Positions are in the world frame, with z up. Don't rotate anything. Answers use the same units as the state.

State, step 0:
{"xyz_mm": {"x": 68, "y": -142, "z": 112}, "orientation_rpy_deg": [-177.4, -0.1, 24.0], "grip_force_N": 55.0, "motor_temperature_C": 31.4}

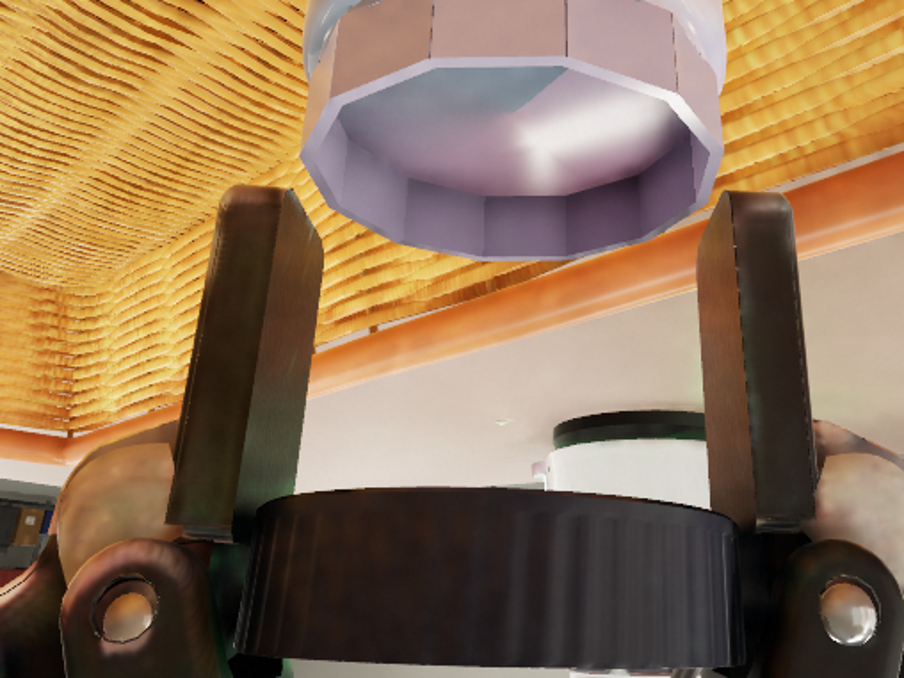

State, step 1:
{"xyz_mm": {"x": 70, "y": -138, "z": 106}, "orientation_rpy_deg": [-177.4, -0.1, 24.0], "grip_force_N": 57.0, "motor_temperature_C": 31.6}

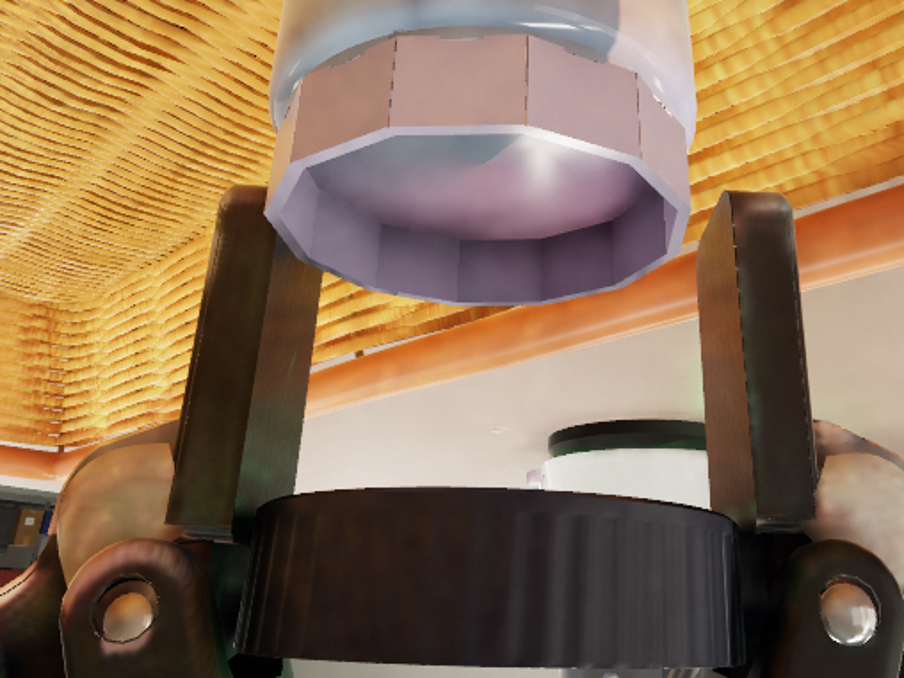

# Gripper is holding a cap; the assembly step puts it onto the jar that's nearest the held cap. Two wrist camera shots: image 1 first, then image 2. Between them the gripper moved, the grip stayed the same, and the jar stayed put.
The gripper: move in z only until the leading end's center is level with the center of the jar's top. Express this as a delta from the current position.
{"x": 0, "y": 0, "z": -28}
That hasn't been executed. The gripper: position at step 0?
{"x": 68, "y": -142, "z": 112}
